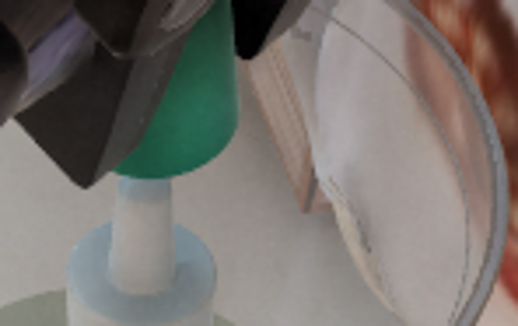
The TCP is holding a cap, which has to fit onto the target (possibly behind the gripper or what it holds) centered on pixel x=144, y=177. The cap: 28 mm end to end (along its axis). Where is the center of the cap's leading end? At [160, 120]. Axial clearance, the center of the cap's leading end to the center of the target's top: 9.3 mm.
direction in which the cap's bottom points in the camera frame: [0.09, 0.58, 0.81]
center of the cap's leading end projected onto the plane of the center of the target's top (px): [157, 183]
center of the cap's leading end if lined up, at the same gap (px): [146, 115]
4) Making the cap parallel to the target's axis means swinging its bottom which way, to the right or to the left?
left
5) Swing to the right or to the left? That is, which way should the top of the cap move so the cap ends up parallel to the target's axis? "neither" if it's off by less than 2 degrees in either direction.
right
